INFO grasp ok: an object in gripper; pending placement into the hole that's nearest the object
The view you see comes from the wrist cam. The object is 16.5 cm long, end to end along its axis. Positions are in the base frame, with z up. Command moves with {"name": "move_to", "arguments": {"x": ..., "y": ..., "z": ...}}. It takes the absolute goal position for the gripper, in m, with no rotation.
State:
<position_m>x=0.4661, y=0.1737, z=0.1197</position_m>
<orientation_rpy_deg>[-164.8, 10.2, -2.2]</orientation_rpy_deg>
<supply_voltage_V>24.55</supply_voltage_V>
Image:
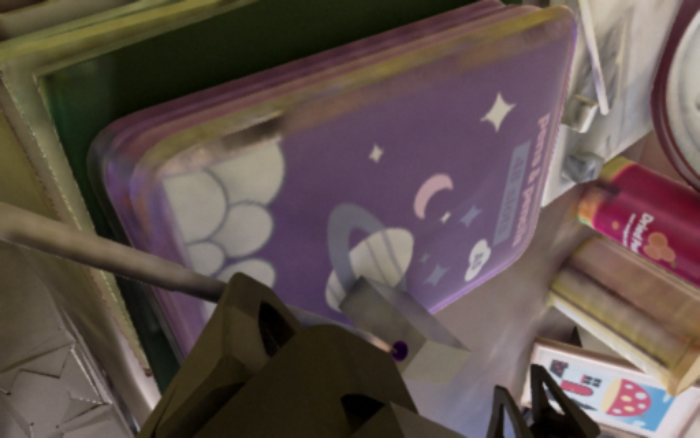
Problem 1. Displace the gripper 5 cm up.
{"name": "move_to", "arguments": {"x": 0.4661, "y": 0.1737, "z": 0.1697}}
